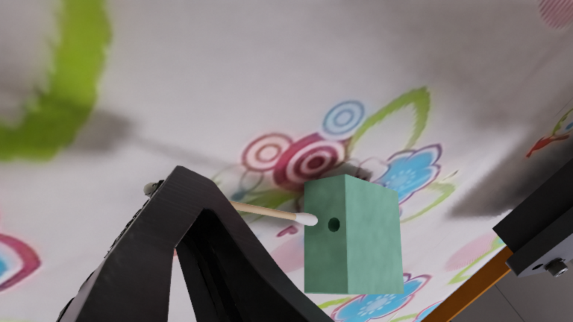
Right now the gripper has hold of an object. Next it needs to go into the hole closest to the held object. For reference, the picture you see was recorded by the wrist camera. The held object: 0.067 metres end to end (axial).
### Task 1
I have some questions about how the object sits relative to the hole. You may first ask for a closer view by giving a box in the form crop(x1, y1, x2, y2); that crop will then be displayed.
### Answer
crop(250, 160, 360, 270)
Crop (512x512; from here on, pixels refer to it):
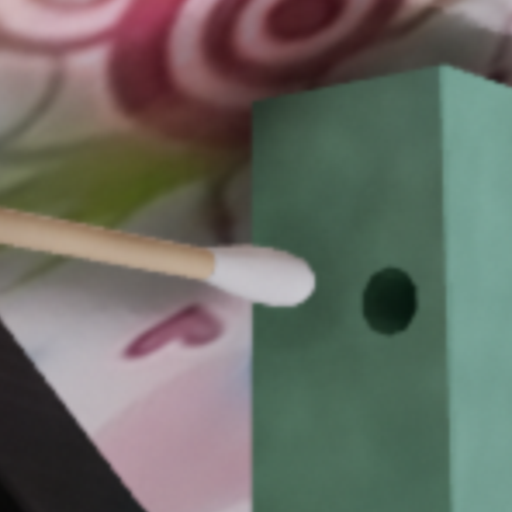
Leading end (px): [307, 283]
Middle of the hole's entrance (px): [389, 301]
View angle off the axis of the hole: 37 degrees
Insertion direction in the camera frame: [0.67, 0.21, 0.71]
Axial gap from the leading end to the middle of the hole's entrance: 0.007 m
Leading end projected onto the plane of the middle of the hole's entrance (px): [360, 293]
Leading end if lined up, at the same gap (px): [336, 291]
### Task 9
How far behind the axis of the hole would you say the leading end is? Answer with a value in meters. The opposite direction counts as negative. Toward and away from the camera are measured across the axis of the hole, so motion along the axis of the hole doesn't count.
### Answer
0.003
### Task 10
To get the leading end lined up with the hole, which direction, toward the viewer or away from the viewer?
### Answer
Toward
